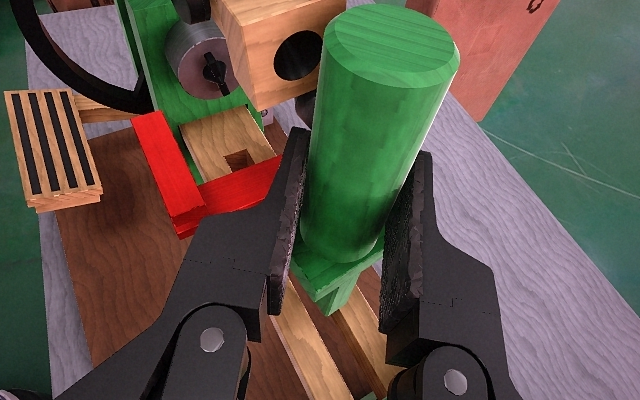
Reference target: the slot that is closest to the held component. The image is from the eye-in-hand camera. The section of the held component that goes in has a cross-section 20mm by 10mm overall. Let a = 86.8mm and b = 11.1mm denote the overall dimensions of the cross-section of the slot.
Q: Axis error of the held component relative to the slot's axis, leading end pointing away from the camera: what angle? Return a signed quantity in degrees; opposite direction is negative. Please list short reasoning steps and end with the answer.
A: If it were straight, the held component would be seen about 19° from end-on
It's seen about 23° from end-on
Its rear end leans 23 - 19 = 4° away from the camera, so its leading end points towards the camera
Final answer: -4

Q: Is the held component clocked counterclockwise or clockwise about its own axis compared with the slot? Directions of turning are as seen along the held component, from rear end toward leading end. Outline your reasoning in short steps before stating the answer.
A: Across its leading end, its midline runs from (305, 268) to (336, 310)
Matched to the slot, that would run from (308, 267) to (334, 312)
So it's rolled about 6° counterclockwise
Final answer: Counterclockwise

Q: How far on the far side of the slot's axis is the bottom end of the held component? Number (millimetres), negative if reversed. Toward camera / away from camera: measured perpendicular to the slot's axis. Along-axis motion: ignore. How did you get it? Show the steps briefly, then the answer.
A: Leading end at (320, 288), slot at (312, 292)
Gap along the axis ≈ 3.3 mm
Pushed straight in, it lands at (320, 291)
Its miss has a component of 2.5 px away from the camera
Scale that way ≈ 2.54 px/mm
Offset = 2.5 / 2.54 = 1.0 mm
Final answer: 1.0
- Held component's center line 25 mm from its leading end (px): (329, 258)
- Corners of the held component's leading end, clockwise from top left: (295, 274), (316, 262), (347, 303), (325, 318)
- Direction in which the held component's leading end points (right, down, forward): [-0.11, 0.58, 0.81]
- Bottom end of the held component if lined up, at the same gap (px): (313, 289)
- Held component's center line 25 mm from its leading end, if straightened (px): (328, 263)
